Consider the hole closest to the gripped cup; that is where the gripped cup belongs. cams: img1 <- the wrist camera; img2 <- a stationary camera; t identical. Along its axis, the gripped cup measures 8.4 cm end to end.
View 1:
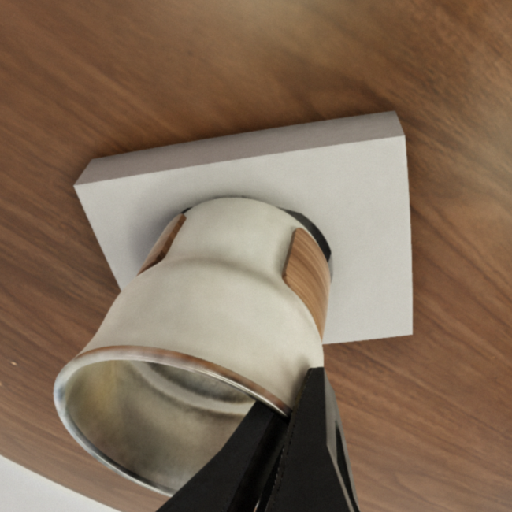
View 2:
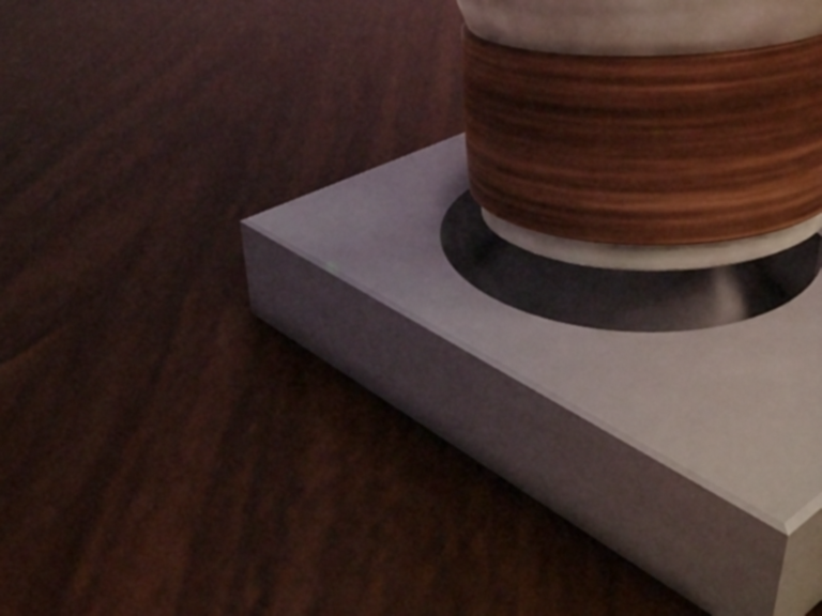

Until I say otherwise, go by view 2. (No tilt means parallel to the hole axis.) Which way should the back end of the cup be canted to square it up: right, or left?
It should be canted right.

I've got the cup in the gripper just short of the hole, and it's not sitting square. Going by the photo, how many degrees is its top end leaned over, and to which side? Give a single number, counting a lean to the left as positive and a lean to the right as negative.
3°

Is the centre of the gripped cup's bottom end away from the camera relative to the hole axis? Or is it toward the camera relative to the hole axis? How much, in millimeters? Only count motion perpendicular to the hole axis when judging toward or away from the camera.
2.9 mm away

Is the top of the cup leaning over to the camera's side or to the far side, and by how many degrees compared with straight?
To the far side, 6 degrees.

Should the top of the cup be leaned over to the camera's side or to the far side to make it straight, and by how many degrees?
To the camera's side, 6 degrees.
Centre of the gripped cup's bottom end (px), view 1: [244, 266]
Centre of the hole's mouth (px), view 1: [244, 269]
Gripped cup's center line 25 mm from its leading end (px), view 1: [229, 309]
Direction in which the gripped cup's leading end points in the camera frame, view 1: [0.24, -0.52, 0.82]
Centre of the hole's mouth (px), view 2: [627, 230]
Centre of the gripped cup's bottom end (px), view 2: [649, 207]
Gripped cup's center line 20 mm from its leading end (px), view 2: [651, 105]
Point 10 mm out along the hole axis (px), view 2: [630, 183]
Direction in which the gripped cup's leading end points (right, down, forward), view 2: [0.07, 0.90, 0.42]
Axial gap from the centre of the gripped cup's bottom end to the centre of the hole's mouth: 3.8 mm
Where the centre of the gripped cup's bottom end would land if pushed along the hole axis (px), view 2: [648, 225]
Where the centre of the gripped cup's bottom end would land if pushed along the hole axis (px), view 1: [245, 260]
